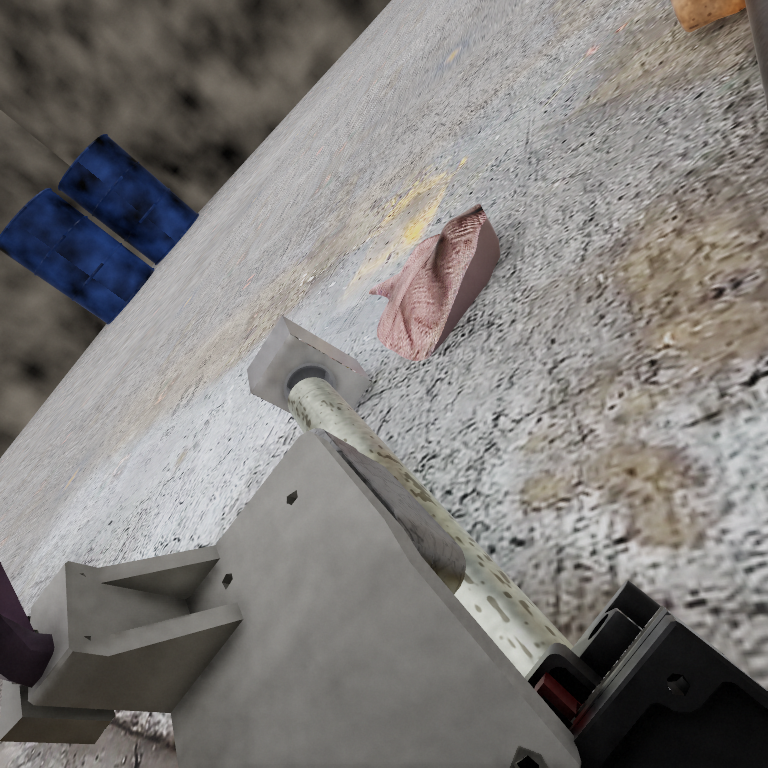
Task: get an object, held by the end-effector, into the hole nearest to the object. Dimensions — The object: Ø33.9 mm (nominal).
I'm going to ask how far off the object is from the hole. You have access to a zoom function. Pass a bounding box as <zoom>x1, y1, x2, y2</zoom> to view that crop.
<zoom>230, 330, 380, 480</zoom>
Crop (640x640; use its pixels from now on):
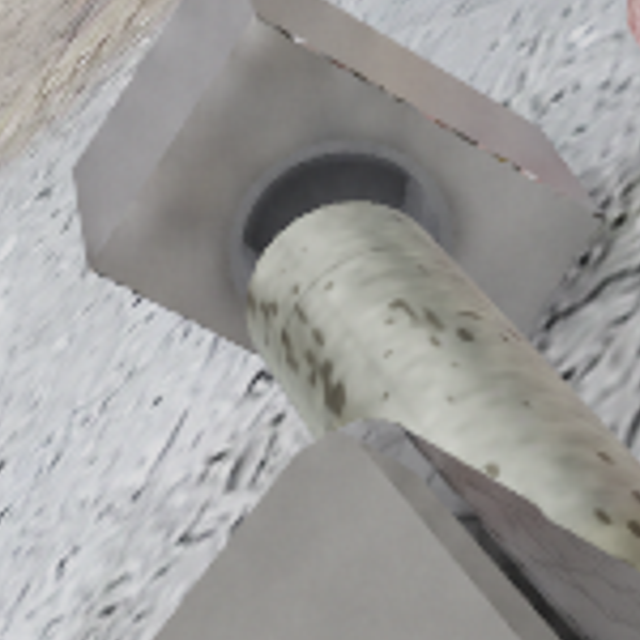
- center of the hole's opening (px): x=342, y=245
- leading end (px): x=347, y=298
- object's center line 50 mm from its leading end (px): x=443, y=422
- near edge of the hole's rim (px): x=306, y=159
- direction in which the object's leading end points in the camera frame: [-0.40, -0.33, 0.85]
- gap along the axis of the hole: 25.4 mm
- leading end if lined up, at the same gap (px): x=367, y=304
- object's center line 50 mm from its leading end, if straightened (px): x=404, y=438
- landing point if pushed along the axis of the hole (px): x=323, y=240

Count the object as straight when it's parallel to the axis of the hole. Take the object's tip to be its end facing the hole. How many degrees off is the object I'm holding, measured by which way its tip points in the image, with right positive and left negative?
-7.0°

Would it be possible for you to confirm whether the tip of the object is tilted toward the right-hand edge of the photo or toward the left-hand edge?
It is tilted toward the left-hand edge.

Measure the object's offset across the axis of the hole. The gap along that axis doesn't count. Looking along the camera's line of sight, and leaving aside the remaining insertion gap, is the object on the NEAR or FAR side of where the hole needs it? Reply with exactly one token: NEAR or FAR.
NEAR

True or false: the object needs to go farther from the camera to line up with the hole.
True
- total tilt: 7.0°
